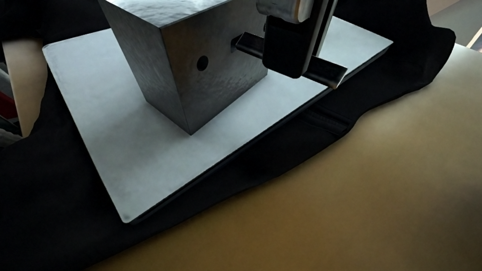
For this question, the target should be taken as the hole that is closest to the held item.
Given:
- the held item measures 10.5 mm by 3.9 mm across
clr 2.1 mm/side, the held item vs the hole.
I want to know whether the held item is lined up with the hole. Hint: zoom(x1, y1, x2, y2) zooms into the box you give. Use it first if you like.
zoom(190, 0, 290, 100)
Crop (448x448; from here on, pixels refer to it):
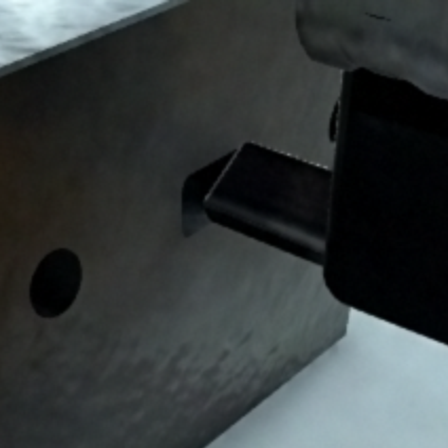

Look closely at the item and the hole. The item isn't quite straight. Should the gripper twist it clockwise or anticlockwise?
clockwise

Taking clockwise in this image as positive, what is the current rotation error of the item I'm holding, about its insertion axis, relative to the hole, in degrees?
-29°

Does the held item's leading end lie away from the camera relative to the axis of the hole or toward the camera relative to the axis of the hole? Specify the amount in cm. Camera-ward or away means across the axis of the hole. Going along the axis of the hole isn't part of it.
Toward, 0.22 cm

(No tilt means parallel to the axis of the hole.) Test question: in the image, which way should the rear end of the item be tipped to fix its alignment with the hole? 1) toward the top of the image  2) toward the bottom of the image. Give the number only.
2

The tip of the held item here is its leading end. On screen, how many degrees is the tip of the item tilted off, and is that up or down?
2°, down

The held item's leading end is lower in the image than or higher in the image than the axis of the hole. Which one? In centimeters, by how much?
Higher, 0.14 cm

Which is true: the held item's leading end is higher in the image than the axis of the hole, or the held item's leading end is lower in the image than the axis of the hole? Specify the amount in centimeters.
Higher, 0.14 cm

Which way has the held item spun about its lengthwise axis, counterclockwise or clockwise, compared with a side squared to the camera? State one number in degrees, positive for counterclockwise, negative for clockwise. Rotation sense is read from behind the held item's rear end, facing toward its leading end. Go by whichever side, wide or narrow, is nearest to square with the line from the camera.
-30
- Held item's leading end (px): (225, 179)
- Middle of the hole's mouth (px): (218, 189)
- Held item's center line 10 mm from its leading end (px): (289, 204)
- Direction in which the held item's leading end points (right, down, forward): [-0.78, -0.49, 0.39]
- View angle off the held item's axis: 56 degrees
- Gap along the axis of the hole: 0.19 cm
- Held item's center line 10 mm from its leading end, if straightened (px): (288, 207)
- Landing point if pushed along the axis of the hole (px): (214, 174)
